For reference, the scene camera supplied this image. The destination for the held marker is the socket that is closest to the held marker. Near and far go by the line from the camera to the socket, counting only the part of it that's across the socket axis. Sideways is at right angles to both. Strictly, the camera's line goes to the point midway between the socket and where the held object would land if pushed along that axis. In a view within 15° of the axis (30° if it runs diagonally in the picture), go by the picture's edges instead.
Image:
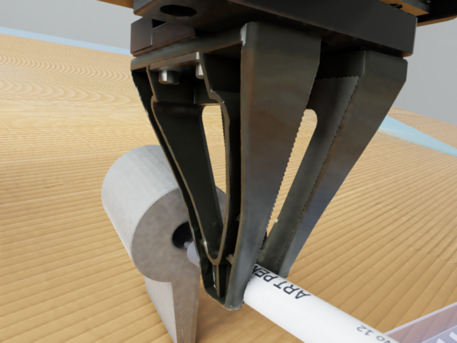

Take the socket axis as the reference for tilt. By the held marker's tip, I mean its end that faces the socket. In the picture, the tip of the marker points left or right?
left
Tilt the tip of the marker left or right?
Right
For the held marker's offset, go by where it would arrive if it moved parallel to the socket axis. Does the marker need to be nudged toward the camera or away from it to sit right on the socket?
Toward it
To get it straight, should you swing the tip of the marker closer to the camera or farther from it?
closer
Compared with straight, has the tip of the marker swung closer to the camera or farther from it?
farther
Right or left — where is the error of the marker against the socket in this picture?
Left
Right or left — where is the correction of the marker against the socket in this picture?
Right
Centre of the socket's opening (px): (186, 235)
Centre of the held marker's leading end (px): (185, 243)
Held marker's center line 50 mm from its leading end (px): (267, 294)
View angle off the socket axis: 42°
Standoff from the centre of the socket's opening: 0.7 mm
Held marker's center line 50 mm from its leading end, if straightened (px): (258, 335)
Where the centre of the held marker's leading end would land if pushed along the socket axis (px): (185, 242)
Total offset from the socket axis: 3.5 mm
